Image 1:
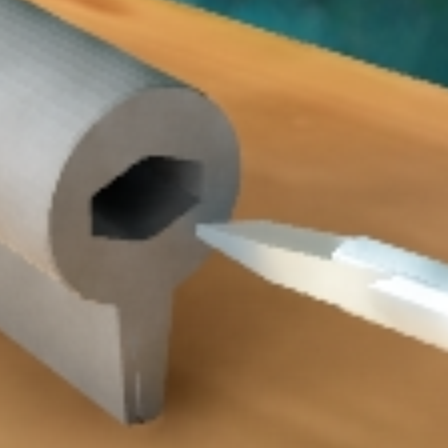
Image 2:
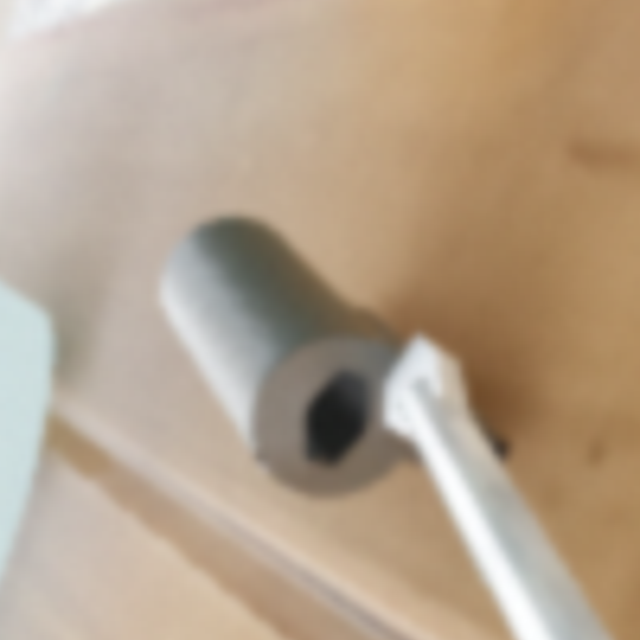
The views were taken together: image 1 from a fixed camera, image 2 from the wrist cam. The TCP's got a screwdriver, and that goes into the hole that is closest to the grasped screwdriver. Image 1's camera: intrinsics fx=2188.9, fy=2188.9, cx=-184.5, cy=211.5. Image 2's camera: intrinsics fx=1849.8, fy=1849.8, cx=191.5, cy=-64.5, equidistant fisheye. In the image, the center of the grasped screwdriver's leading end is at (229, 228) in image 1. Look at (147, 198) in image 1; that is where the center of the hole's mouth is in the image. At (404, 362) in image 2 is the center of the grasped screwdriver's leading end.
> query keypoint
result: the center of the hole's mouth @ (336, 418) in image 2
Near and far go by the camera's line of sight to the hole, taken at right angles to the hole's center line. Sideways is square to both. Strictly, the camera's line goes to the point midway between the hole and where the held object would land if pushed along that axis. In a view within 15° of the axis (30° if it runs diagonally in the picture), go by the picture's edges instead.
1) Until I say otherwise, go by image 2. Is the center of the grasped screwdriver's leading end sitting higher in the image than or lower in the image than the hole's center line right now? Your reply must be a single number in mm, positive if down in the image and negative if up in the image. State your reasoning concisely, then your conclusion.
Leading end at (404, 362), hole at (336, 418)
Gap along the axis ≈ 0.3 mm
Pushed straight in, it lands at (403, 362)
Its miss has a component of 51.2 px up in the image
Scale that way ≈ 8.37 px/mm
Offset = 51.2 / 8.37 = 6.1 mm
So: -6.1
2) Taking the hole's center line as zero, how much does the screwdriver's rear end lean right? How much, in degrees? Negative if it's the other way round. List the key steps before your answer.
Leading end at (404, 362)
50 mm back along its center line: (492, 517)
If it were straight, that would be at (575, 537)
The difference has a component of 82.3 px left
At about 10.82 px/mm, that's 82.3 / 10.82 = 7.6 mm
Its rear end leans asin(7.6 / 50) = 9° that way, so its leading end points right
So: -9
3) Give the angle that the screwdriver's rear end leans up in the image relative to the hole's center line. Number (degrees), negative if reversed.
3
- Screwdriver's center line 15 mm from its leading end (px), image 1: (345, 270)
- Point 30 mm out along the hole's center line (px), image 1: (392, 348)
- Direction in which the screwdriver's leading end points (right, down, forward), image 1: [-0.44, -0.22, 0.87]
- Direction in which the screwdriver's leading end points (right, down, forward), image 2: [-0.04, -0.04, 1.00]
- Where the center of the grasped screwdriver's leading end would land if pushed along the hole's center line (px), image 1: (227, 226)
